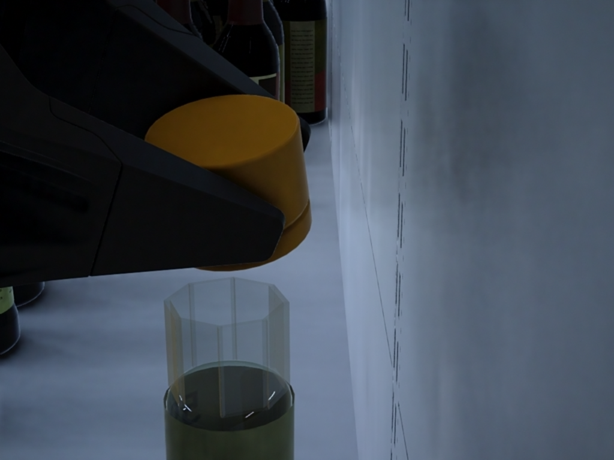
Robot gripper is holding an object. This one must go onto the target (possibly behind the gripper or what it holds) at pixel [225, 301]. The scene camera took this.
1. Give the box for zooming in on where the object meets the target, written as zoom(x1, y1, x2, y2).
zoom(120, 90, 440, 410)
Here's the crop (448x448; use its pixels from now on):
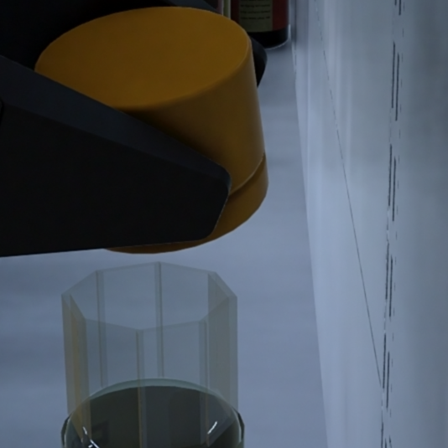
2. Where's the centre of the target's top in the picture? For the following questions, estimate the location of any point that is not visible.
(148, 295)
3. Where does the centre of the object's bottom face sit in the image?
(163, 194)
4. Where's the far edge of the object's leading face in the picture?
(159, 141)
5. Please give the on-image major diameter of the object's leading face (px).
212 px
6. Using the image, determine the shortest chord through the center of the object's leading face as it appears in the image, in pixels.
113 px
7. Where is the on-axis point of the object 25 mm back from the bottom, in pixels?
(140, 55)
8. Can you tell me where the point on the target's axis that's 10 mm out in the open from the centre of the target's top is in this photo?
(146, 238)
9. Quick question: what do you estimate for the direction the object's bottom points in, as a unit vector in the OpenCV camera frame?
[0.10, 0.84, 0.54]
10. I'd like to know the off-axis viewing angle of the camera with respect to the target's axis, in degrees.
66 deg
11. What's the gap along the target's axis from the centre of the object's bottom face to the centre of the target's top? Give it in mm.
17.3 mm
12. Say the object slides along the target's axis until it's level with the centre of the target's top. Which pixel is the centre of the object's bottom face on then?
(166, 294)
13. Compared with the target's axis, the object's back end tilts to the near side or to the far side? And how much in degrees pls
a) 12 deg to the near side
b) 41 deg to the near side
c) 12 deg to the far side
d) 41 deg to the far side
a
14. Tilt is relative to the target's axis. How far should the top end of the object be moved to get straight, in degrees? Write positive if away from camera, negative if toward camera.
+12°
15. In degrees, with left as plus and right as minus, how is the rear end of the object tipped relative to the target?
+7°
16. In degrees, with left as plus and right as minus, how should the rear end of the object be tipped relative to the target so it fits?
-7°
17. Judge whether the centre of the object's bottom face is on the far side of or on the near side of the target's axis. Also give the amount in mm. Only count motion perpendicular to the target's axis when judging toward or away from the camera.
far side, 0.4 mm
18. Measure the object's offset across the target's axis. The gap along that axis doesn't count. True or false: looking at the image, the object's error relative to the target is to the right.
True
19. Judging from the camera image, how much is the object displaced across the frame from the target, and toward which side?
3.0 mm toward the right
